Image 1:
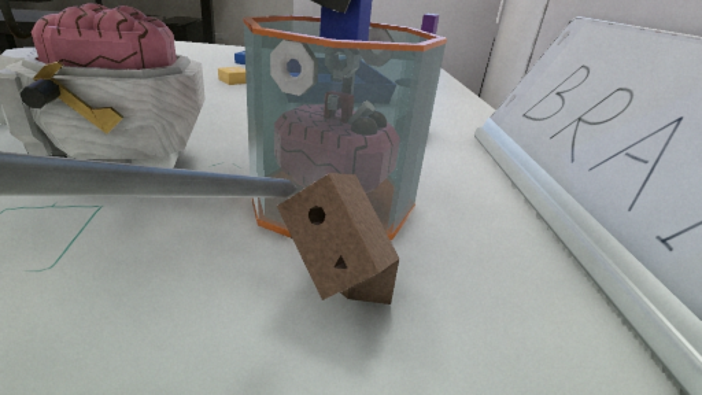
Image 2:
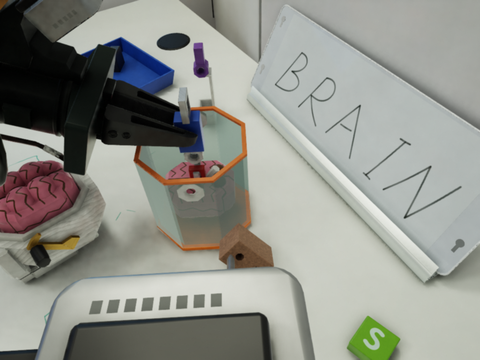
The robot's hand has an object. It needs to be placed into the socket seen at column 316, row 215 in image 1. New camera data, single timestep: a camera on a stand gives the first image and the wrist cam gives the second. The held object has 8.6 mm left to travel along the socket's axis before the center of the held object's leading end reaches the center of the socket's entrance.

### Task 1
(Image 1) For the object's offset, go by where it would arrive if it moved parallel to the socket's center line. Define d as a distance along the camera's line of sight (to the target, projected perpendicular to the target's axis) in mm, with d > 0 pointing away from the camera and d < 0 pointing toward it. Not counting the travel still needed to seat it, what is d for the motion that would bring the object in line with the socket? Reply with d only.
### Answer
-3
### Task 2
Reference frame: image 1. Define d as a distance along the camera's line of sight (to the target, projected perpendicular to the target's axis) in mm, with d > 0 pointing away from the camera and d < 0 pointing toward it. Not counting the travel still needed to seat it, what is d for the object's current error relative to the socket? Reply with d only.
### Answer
3
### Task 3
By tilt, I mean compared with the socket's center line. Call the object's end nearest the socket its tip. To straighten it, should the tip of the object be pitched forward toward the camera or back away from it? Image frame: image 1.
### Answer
The tip should be pitched forward toward the camera.
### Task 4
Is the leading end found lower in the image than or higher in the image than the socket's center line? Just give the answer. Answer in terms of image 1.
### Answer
higher
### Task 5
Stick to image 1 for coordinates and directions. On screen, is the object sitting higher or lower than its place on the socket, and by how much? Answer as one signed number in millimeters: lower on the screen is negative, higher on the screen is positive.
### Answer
+10 mm
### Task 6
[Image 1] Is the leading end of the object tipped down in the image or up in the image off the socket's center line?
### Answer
down
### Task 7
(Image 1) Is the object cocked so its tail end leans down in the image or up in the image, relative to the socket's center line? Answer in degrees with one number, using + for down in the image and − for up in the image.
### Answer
-2
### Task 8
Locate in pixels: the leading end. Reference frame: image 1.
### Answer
(294, 188)
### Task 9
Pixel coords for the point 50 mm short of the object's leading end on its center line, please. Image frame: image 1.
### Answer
(194, 183)
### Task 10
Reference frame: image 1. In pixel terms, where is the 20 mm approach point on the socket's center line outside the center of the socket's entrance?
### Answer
(289, 220)
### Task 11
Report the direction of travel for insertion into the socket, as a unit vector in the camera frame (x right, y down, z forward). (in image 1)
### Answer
[0.37, -0.03, 0.93]
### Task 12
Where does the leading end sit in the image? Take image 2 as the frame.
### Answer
(230, 255)
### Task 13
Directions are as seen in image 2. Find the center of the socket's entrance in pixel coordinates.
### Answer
(239, 256)
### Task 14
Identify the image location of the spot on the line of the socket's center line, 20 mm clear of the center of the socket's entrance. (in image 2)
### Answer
(240, 272)
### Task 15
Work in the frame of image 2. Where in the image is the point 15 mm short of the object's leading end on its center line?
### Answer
(230, 266)
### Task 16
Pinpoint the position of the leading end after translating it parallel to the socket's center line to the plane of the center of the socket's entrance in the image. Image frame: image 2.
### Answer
(230, 249)
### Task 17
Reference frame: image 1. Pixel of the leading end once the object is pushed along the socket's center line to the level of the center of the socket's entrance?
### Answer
(306, 188)
